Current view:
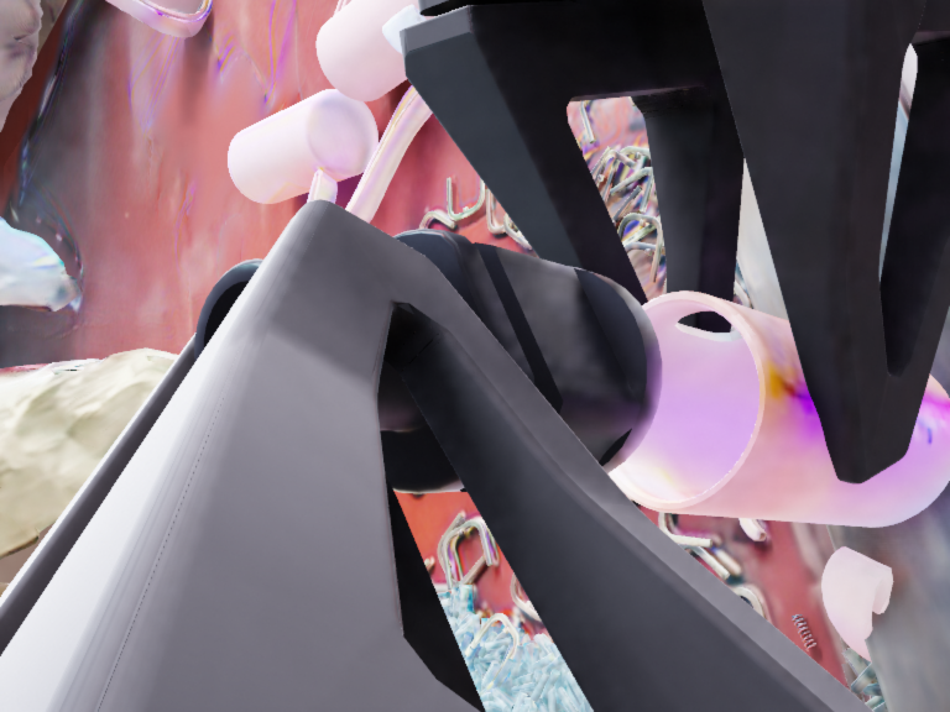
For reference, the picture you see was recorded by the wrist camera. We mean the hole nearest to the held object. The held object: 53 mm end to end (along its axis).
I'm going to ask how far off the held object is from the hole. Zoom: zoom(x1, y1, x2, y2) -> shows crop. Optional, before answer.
zoom(400, 190, 850, 640)
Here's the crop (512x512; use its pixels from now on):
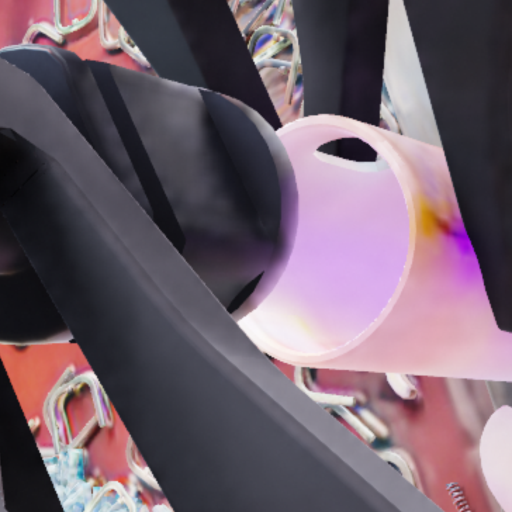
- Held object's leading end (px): (191, 211)
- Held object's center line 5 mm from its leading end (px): (167, 209)
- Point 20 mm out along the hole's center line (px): (195, 216)
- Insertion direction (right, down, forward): [0.75, 0.15, 0.64]
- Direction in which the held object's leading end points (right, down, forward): [0.60, 0.07, 0.79]
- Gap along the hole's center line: 19 mm
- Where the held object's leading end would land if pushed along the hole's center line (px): (297, 232)
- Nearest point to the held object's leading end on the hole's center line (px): (201, 217)
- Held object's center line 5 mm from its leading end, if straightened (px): (160, 205)
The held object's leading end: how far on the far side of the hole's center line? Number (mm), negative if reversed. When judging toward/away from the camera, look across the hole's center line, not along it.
2
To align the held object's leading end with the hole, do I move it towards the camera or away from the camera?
Towards
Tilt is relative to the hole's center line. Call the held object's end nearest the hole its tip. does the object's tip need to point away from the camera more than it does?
no
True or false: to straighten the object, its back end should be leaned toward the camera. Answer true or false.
false
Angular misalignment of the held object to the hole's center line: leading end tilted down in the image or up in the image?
Up
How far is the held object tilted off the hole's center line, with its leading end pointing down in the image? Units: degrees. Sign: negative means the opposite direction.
-3
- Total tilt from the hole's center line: 13°
